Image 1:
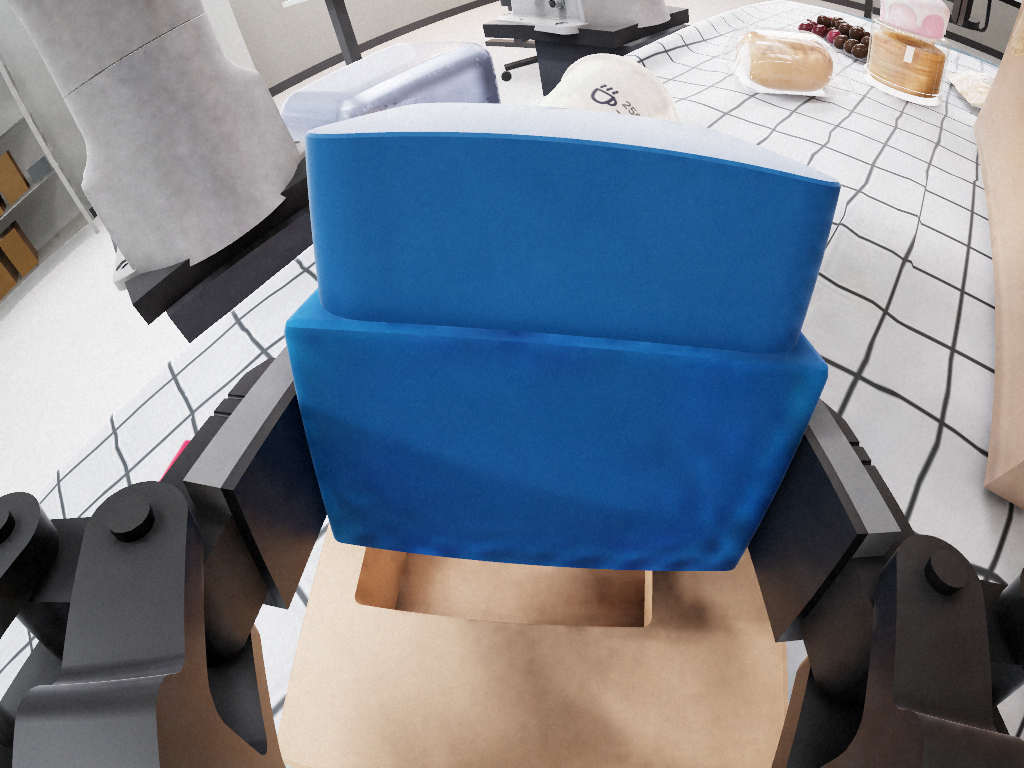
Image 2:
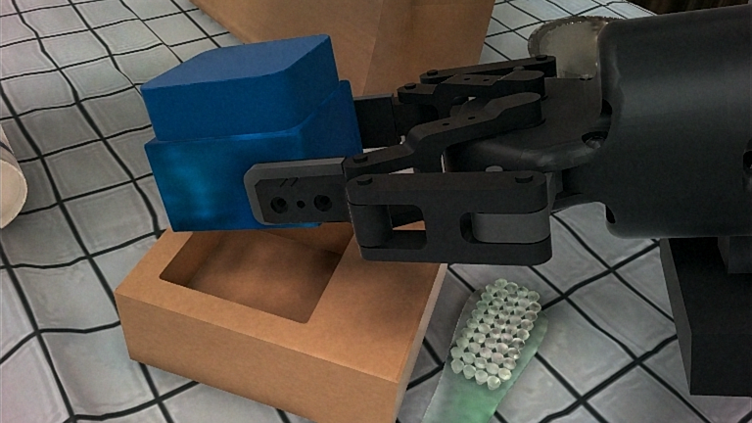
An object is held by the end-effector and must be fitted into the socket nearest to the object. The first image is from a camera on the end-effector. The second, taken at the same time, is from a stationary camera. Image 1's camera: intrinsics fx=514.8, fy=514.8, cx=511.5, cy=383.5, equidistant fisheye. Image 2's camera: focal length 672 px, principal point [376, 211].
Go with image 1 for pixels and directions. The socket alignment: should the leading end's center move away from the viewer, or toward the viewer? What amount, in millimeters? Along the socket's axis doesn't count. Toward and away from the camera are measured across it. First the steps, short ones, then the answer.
Image 1: leading end at [542, 432], socket at [510, 484]
Image 2: leading end at [274, 193], socket at [265, 248]
Let g be the gap along the axis, d the offset away from image 1's camera, and s the offset to the right in image 1
s ≈ 9.6 mm
In image 1 it looks 7.2 mm out along the axis: 0.49 g + 0.87 d - 0.07 s = 7.2
In image 2 it looks 22.7 mm out along the axis: 0.72 g + 0.08 d + 0.69 s = 22.7
Solving: g = 22.7 mm, d = -3.8 mm
=> Away, 3.8 mm

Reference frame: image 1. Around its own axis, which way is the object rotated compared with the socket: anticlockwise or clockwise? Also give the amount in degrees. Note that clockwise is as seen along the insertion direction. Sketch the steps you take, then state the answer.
Across its leading end, its midline runs from [381, 418] to [699, 442]
Matched to the socket, that would run from [384, 412] to [701, 449]
So it's rolled about 4° anticlockwise
=> Anticlockwise, 4 degrees

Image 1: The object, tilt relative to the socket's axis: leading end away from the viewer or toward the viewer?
Toward

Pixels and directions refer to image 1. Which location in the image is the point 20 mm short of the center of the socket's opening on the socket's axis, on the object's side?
[493, 438]

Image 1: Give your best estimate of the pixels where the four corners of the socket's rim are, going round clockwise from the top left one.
[411, 378], [645, 373], [651, 627], [352, 603]

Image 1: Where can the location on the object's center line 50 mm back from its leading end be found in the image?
[568, 164]

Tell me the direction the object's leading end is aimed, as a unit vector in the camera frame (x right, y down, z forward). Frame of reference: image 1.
[-0.05, 0.83, 0.56]

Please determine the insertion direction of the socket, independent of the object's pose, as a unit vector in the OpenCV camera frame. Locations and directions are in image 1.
[0.16, 0.62, 0.77]

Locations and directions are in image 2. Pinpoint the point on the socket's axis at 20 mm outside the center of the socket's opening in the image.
[263, 213]

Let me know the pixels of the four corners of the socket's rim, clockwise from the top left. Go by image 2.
[231, 185], [360, 221], [306, 324], [156, 278]

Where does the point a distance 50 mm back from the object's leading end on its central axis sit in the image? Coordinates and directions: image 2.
[243, 77]

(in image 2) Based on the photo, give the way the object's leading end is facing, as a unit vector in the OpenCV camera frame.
[0.17, 0.89, 0.43]

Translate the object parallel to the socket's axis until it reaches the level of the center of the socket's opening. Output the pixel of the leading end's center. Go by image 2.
[275, 233]

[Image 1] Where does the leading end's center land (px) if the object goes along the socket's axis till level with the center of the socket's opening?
[554, 485]

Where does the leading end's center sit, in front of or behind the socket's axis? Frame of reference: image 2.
Behind

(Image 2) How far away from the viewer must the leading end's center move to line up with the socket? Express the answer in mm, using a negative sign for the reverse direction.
-9.2

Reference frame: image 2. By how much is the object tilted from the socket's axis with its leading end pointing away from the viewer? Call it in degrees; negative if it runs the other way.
-17

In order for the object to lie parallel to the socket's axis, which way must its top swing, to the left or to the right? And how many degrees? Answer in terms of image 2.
Right, 13 degrees

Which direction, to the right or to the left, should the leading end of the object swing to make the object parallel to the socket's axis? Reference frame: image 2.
Left
